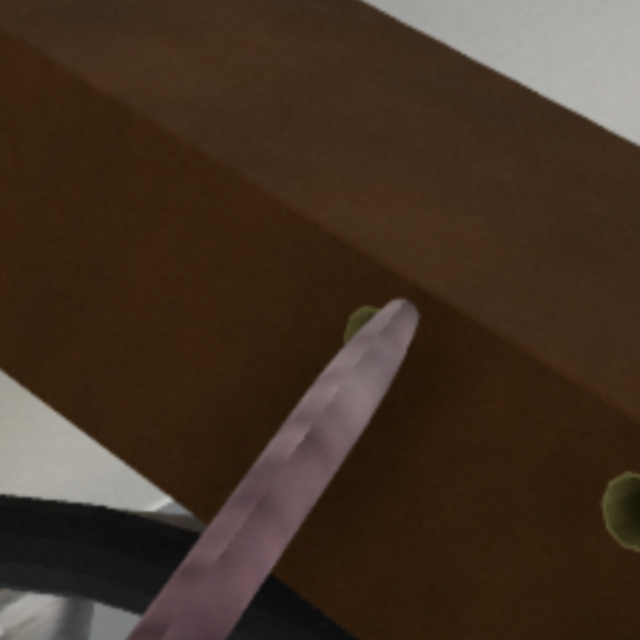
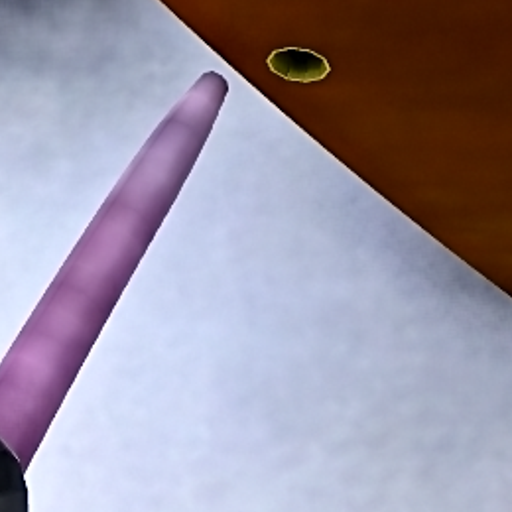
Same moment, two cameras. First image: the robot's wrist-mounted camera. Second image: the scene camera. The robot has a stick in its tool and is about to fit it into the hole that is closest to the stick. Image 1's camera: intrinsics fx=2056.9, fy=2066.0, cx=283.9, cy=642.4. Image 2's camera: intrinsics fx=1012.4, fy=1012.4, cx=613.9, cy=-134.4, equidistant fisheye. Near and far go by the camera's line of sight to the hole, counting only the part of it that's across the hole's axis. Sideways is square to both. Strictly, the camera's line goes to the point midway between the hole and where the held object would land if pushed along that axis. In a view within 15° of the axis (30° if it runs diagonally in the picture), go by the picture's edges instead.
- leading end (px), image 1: (401, 315)
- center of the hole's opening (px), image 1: (372, 343)
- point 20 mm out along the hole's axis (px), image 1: (174, 388)
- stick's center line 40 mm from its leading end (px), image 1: (203, 601)
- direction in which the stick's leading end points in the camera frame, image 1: [0.32, -0.52, 0.79]
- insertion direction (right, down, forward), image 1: [0.70, -0.25, 0.67]
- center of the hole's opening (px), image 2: (298, 65)
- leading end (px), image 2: (214, 84)
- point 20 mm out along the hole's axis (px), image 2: (276, 284)
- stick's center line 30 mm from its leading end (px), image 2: (58, 335)
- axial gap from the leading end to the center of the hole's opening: 4 mm
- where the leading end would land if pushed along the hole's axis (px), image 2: (220, 48)
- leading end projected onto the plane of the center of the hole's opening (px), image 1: (434, 308)
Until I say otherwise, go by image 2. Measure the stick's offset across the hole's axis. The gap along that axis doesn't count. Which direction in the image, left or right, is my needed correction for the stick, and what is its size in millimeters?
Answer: Right, 7 mm
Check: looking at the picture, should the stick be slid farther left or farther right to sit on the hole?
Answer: Farther right
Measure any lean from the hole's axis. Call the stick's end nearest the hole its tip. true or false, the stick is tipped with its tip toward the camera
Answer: false
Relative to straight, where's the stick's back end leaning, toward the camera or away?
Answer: It's leaning toward the camera.
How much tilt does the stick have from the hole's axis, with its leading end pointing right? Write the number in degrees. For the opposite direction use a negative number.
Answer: 13
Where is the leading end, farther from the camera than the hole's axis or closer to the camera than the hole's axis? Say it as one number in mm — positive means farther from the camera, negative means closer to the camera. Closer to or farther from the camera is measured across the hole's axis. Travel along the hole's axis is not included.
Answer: 0
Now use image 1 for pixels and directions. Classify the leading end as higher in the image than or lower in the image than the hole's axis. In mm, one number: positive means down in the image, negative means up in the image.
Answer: -1
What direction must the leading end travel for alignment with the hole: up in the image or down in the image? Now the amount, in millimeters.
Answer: down, 1 mm
